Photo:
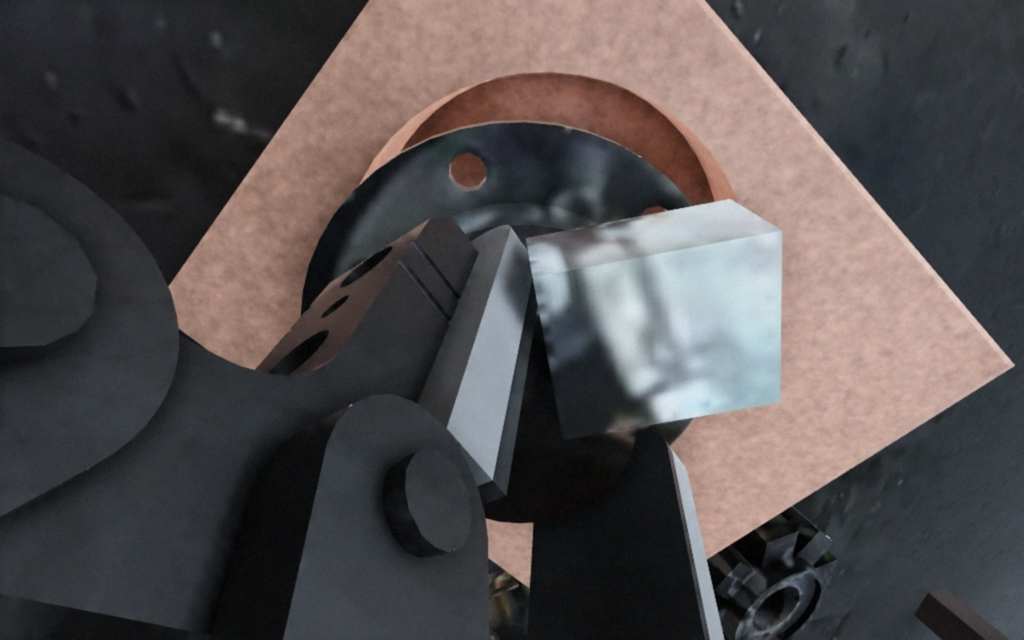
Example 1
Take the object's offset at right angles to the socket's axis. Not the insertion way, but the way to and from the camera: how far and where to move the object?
4.4 mm closer to the camera
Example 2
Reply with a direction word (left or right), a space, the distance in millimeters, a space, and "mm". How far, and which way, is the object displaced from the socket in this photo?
left 3.2 mm
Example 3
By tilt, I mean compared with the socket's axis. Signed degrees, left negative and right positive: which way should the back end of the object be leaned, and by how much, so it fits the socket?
-6.1°
